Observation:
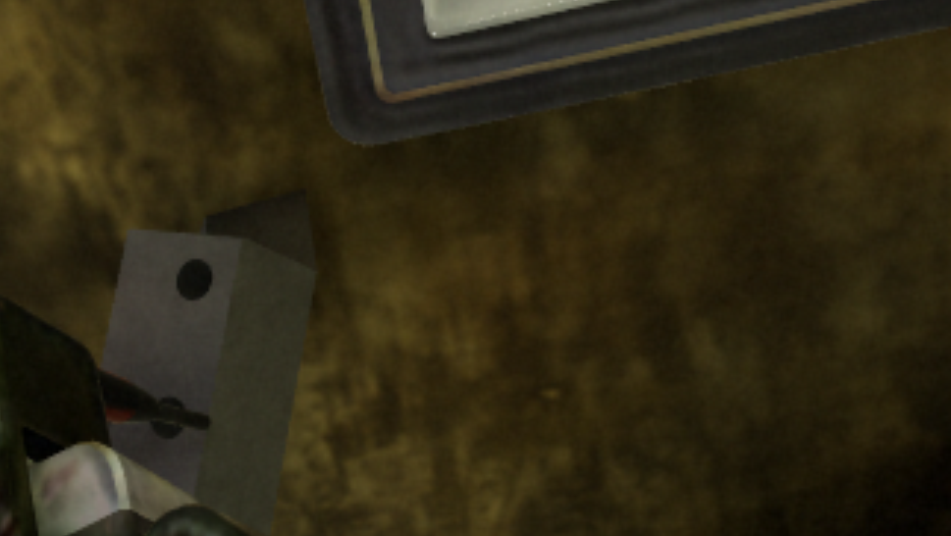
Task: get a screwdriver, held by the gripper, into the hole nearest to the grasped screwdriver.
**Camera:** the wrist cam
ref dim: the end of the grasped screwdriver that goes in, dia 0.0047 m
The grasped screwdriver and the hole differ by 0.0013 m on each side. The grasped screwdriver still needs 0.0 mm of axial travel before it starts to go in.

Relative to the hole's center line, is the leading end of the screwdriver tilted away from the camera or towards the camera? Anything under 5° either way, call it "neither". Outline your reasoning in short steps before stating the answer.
If it were straight, the screwdriver would be seen about 32° from end-on
It's seen about 32° from end-on
Its back end leans 32 - 32 = 0°
Final answer: neither
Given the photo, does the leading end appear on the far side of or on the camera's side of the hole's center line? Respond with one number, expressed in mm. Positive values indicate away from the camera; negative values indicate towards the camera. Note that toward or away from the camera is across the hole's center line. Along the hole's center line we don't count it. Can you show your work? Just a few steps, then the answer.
Leading end at (203, 422), hole at (168, 417)
Gap along the axis ≈ 0.0 mm
Pushed straight in, it lands at (203, 422)
Its miss has a component of 35.5 px towards the camera
Scale that way ≈ 5.07 px/mm
Offset = 35.5 / 5.07 = 7.0 mm
Final answer: -7.0
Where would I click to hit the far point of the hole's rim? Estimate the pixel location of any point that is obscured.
(150, 413)
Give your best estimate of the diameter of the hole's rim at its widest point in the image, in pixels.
43 px
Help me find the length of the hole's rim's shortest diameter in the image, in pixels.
36 px
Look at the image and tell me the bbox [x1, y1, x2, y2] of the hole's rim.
[150, 396, 186, 439]
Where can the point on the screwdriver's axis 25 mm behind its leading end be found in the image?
(117, 402)
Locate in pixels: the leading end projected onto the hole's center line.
(168, 417)
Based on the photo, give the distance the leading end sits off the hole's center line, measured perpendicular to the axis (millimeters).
7.0 mm
